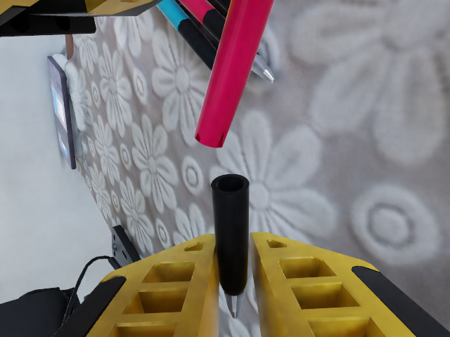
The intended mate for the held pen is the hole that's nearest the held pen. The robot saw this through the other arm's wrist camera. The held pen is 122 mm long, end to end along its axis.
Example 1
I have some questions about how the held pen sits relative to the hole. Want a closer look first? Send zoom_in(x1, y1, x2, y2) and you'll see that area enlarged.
zoom_in(110, 20, 320, 230)
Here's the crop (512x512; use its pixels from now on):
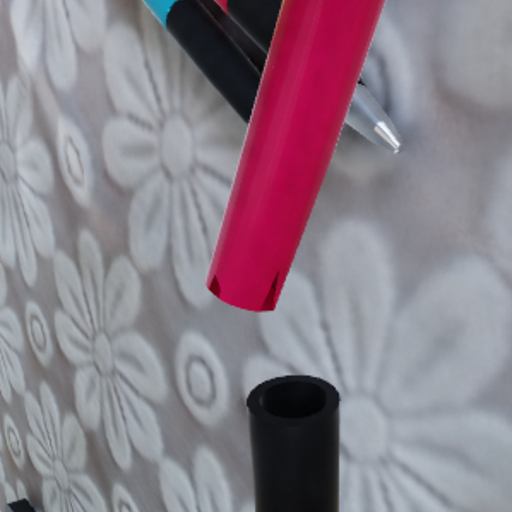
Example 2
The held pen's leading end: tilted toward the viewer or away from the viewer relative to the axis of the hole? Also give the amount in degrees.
away, 2.6°
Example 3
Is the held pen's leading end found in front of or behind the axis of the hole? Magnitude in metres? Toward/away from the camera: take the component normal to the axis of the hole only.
in front, 0.003 m
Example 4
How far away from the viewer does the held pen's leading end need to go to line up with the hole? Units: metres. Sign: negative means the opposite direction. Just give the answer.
0.003
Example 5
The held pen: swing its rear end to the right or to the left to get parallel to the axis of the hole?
left
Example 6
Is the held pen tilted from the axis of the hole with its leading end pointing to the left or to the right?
left
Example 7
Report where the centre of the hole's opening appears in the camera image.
(294, 398)
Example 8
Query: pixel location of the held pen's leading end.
(244, 291)
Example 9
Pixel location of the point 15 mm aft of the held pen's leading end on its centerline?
(292, 138)
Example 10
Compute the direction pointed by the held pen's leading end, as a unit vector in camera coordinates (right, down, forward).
[-0.30, 0.82, 0.48]
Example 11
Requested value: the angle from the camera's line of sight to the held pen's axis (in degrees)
65.8°
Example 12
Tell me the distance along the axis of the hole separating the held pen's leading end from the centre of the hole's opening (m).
0.014 m
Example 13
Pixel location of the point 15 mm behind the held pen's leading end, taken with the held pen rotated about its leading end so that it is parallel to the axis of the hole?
(233, 129)
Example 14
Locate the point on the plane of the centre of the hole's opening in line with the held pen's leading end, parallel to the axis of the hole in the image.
(252, 414)
